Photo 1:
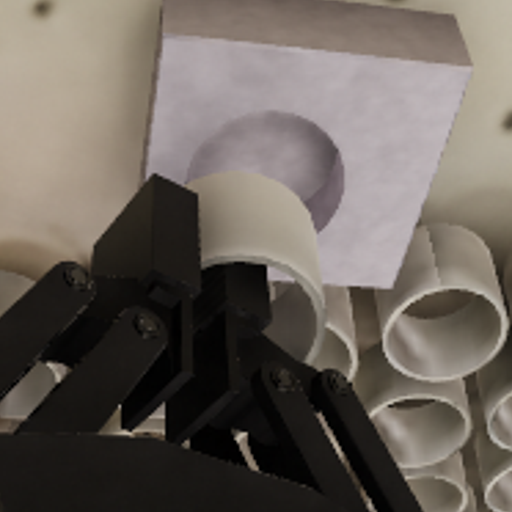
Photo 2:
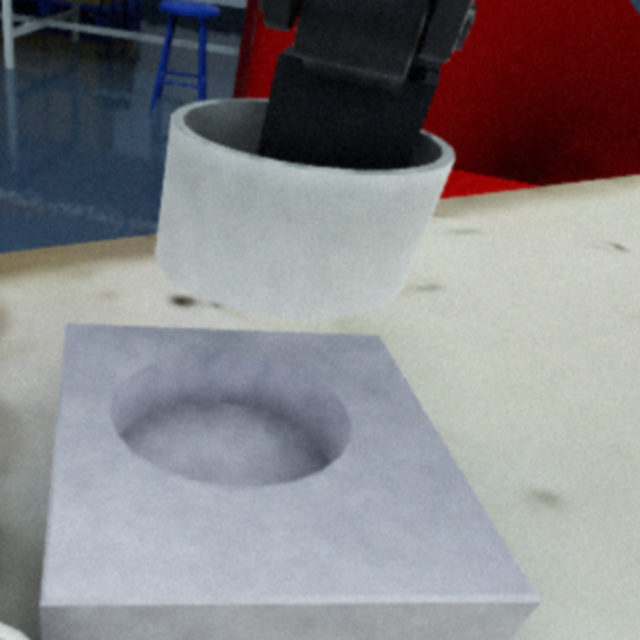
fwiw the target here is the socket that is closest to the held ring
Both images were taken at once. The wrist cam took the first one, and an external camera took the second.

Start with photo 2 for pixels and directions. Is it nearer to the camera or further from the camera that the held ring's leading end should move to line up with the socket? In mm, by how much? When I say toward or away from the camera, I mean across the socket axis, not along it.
nearer, 8.5 mm

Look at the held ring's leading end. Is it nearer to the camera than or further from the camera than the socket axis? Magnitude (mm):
further, 8.5 mm

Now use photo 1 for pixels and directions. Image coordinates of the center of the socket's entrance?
(265, 187)

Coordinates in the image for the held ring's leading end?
(231, 249)

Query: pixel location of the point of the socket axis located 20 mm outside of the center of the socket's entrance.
(271, 269)

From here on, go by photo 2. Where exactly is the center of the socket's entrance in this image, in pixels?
(232, 411)

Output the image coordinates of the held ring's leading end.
(279, 264)

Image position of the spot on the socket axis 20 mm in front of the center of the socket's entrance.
(257, 293)

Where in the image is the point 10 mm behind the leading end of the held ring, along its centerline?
(297, 194)

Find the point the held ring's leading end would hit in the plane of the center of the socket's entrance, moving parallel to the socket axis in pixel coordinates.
(252, 380)

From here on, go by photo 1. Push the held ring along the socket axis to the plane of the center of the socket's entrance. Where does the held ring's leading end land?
(228, 165)
